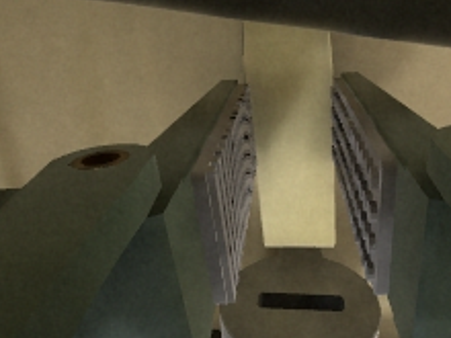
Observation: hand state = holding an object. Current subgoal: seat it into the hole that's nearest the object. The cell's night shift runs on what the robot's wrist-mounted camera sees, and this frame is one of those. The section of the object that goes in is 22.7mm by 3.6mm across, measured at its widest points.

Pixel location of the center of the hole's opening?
(301, 301)
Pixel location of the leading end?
(299, 245)
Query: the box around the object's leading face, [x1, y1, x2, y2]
[264, 242, 335, 249]
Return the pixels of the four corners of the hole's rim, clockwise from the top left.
(258, 291), (343, 295), (345, 311), (256, 307)
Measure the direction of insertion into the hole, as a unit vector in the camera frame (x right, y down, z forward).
[-0.05, 0.79, 0.61]
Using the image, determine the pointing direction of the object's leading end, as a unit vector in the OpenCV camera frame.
[0.06, 0.85, 0.52]
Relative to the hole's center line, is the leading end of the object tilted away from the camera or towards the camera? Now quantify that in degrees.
Towards, 6°
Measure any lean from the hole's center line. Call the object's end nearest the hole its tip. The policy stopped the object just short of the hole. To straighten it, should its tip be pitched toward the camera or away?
Its tip should be pitched away from the camera.
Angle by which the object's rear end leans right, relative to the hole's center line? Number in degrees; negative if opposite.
-7
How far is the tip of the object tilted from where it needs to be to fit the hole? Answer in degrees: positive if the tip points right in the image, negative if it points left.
+7°
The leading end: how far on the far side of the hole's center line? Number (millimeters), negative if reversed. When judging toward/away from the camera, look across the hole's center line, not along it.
16.7
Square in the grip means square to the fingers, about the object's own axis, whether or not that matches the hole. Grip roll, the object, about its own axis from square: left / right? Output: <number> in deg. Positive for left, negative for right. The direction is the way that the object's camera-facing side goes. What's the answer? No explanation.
5
